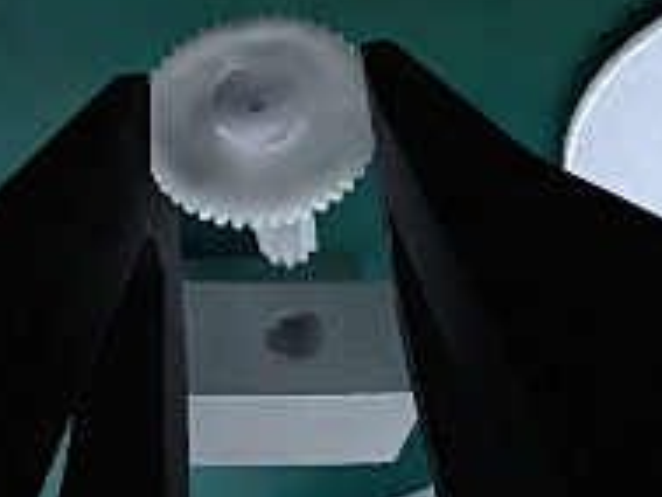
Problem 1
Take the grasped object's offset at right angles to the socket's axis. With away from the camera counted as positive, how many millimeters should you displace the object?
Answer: 5 mm
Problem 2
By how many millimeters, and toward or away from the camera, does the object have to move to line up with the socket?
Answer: 5 mm away from the camera.
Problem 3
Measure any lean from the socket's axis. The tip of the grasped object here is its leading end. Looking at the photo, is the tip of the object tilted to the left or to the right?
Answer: To the right.
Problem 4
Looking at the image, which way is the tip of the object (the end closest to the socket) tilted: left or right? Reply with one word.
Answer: right
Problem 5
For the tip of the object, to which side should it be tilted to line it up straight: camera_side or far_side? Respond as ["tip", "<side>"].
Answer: ["tip", "camera_side"]
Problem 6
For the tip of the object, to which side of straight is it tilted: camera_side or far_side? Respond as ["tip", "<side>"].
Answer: ["tip", "far_side"]
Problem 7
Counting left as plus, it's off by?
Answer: 2 mm
